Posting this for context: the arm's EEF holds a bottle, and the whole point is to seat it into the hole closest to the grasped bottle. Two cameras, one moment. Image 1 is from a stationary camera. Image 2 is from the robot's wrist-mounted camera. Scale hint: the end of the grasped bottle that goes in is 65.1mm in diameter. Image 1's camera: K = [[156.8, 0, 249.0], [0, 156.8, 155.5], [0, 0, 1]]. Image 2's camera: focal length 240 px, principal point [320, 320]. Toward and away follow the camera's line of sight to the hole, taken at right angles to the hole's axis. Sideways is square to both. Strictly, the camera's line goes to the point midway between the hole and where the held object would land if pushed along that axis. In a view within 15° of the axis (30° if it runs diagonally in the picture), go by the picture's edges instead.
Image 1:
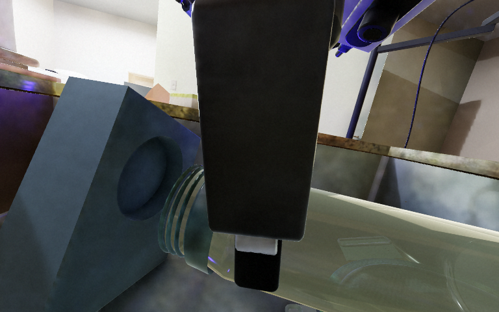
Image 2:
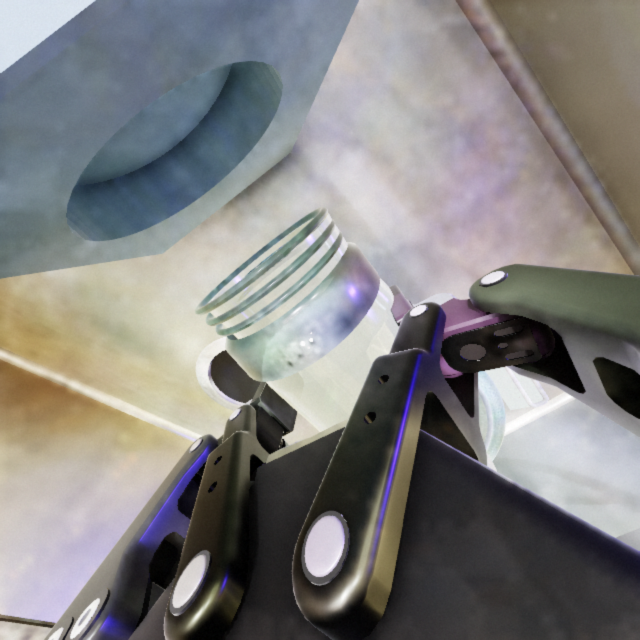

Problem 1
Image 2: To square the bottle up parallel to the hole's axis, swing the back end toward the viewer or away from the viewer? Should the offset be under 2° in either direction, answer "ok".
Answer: ok

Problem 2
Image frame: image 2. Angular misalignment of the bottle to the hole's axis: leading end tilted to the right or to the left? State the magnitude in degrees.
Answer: 0°

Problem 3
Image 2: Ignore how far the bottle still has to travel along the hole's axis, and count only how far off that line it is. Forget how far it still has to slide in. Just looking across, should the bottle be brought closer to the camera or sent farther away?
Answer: closer
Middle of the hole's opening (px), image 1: [158, 177]
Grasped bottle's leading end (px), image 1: [187, 204]
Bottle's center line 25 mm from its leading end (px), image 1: [219, 213]
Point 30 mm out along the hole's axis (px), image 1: [193, 185]
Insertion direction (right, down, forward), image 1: [-0.97, -0.20, 0.13]
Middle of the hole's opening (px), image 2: [190, 168]
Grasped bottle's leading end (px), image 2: [258, 256]
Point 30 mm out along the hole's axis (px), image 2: [261, 255]
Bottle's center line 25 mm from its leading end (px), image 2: [297, 303]
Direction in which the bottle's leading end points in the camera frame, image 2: [-0.57, -0.71, -0.41]
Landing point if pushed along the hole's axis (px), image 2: [197, 181]
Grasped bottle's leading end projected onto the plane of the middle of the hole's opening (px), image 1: [151, 195]

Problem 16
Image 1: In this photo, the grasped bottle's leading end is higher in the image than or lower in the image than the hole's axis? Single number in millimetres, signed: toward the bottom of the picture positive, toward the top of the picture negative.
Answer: 14

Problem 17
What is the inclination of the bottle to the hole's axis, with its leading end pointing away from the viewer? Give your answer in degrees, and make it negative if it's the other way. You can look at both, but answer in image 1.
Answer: 0
